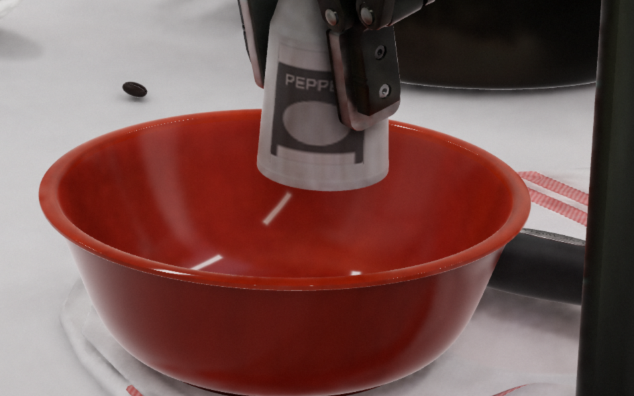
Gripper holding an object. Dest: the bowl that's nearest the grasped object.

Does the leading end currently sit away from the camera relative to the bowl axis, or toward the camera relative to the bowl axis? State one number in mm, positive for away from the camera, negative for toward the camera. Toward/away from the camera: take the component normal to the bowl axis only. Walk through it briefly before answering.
Leading end at (322, 167), bowl at (286, 187)
Gap along the axis ≈ 3.9 mm
Pushed straight in, it lands at (322, 178)
Its miss has a component of 10.3 px away from the camera
Scale that way ≈ 1.07 px/mm
Offset = 10.3 / 1.07 = 9.6 mm
Answer: +9.6

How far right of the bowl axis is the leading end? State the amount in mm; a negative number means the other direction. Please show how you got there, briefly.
Leading end at (322, 167), bowl at (286, 187)
Gap along the axis ≈ 3.9 mm
Pushed straight in, it lands at (322, 178)
Its miss has a component of 35.9 px right
Scale that way ≈ 2.98 px/mm
Offset = 35.9 / 2.98 = 12.0 mm
Answer: +12.0

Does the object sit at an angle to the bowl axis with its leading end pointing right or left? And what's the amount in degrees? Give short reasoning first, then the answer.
Leading end at (322, 167)
30 mm back along its center line: (326, 83)
If it were straight, that would be at (324, 83)
The difference has a component of 1.8 px right
At about 3.01 px/mm, that's 1.8 / 3.01 = 0.6 mm
Its top leans asin(0.6 / 30) = 1° that way, so its leading end points left
Answer: Left, 1°

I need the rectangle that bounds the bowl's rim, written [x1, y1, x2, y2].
[55, 112, 514, 277]

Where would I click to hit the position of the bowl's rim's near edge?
(282, 277)

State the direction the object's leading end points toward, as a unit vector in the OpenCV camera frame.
[-0.06, 0.92, 0.38]

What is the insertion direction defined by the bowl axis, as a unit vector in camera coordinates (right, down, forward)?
[-0.04, 0.93, 0.38]
